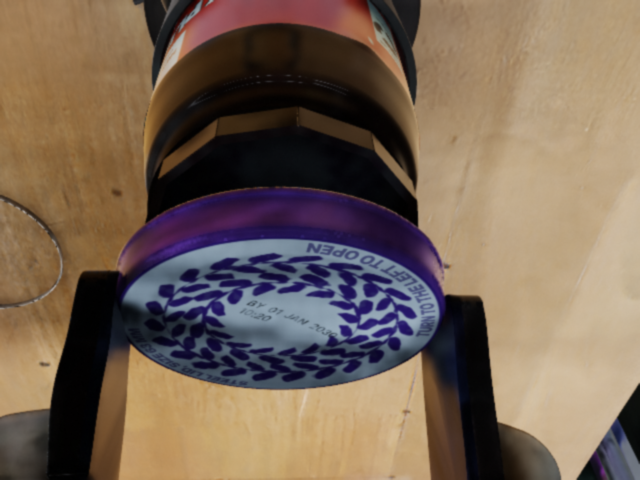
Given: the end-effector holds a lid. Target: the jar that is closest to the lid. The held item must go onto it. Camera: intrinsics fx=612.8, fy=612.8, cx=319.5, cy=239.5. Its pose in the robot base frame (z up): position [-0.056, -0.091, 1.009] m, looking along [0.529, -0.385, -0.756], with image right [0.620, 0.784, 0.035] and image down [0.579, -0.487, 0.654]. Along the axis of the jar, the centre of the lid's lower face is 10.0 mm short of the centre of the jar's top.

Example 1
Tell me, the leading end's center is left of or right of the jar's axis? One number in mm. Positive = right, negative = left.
-0.1
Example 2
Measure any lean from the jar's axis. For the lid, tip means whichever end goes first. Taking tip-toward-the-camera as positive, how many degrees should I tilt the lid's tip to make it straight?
-14 degrees
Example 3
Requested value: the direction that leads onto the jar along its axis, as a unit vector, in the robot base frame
[0.00, 0.00, -1.00]
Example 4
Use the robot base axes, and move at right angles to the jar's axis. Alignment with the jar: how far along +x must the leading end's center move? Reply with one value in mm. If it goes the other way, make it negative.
-2.1
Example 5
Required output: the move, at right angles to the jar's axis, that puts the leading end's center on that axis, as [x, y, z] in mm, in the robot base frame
[-2.1, 2.0, 0.0]
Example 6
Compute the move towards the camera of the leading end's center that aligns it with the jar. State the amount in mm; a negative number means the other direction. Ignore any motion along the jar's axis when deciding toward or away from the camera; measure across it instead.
3.0
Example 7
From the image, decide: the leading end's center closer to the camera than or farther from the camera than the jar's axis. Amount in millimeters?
Farther, 3.0 mm
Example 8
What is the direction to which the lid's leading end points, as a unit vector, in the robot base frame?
[-0.18, 0.15, -0.97]
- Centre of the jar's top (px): (283, 246)
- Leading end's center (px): (282, 289)
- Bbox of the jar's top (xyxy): [143, 125, 419, 336]
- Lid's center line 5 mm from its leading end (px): (282, 310)
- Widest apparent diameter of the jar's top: 277 px
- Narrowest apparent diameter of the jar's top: 210 px
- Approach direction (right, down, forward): [-0.04, -0.65, 0.76]
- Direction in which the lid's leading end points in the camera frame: [-0.03, -0.82, 0.58]
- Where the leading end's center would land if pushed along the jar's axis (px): (283, 256)
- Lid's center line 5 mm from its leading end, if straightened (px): (282, 306)
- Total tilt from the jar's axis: 14°
